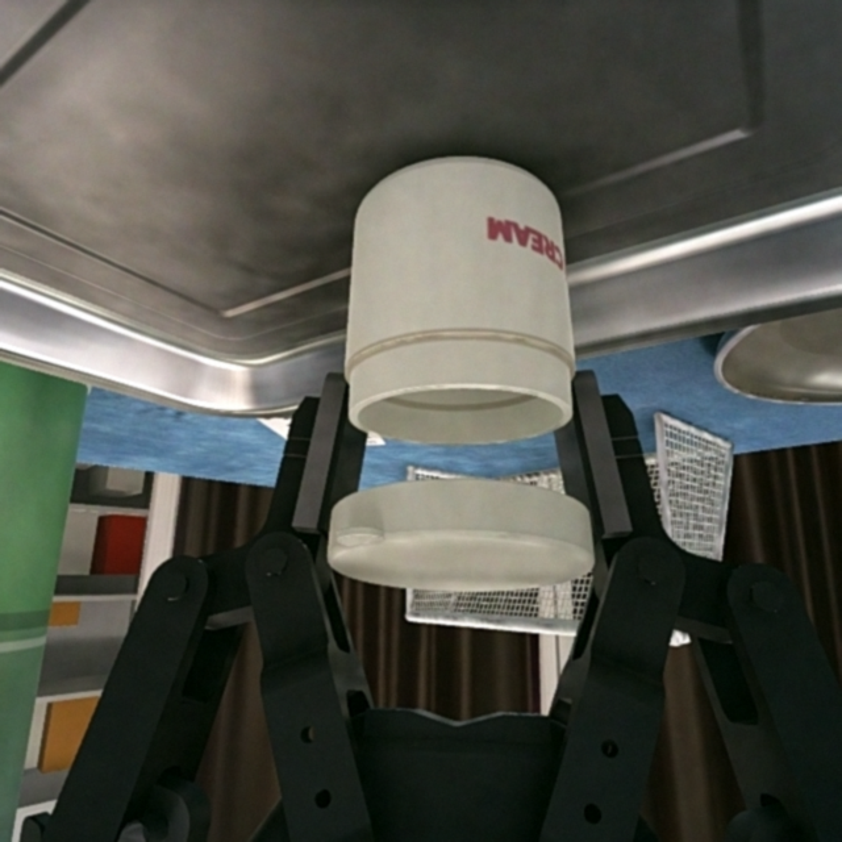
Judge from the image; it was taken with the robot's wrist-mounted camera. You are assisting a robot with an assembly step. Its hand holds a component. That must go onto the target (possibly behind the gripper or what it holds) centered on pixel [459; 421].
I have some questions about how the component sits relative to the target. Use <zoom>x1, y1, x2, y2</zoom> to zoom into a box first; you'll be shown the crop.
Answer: <zoom>230, 310, 660, 740</zoom>
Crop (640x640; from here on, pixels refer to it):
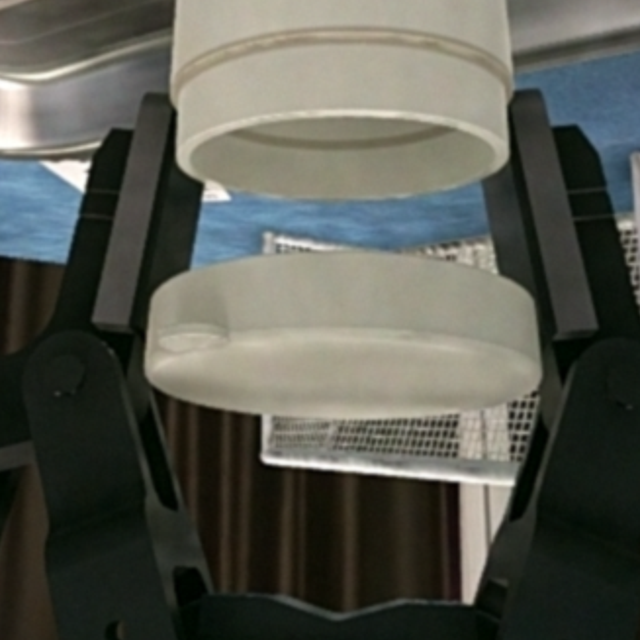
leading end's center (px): [340, 313]
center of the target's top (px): [340, 165]
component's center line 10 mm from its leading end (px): [340, 385]
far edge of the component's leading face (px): [340, 356]
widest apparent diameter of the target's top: 333 px
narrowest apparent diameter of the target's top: 90 px
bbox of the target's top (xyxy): [177, 110, 510, 201]
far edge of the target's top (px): [340, 202]
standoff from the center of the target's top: 19.5 mm
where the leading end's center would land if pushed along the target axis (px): [338, 179]
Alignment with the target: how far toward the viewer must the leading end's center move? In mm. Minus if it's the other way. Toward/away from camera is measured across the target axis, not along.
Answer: +8.2
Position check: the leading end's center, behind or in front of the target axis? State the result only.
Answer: behind
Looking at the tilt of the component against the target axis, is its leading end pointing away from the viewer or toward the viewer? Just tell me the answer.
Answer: away
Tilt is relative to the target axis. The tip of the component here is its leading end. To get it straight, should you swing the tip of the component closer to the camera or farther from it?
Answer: closer
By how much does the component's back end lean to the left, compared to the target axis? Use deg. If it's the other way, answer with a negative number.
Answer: +1
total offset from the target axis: 8.2 mm
